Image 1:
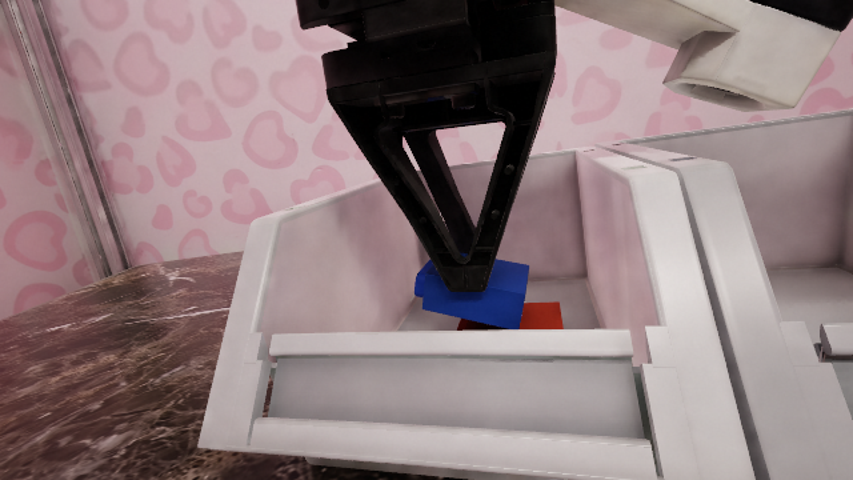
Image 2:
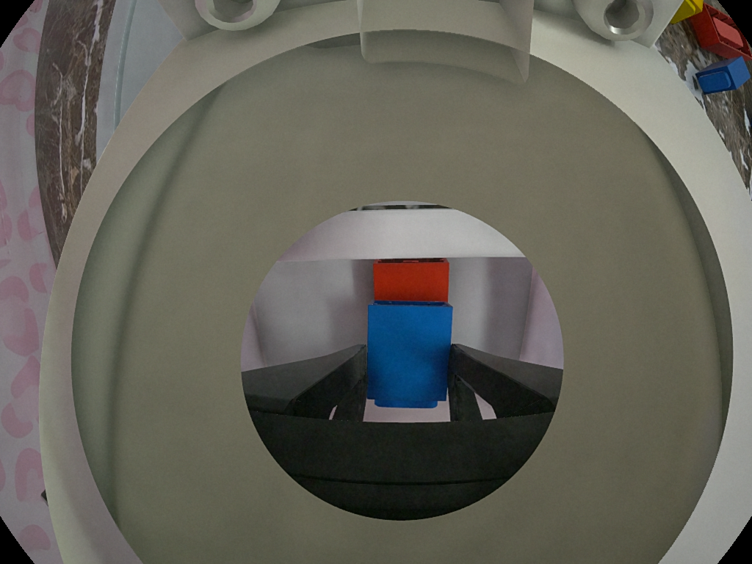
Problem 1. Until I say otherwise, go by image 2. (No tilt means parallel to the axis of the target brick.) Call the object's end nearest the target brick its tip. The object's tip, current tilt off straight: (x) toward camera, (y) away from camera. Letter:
y
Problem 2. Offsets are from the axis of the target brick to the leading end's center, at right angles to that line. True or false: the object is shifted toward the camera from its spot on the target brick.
False
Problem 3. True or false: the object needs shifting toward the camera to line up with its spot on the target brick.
True
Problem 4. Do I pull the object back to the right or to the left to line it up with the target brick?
right
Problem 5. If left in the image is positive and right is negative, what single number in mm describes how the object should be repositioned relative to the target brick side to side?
-2.3 mm
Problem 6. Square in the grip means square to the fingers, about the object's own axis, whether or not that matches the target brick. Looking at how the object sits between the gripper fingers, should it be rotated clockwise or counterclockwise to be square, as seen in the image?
Counterclockwise
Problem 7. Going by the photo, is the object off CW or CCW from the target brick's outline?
It's off 2° CW.
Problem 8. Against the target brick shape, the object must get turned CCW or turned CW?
CCW
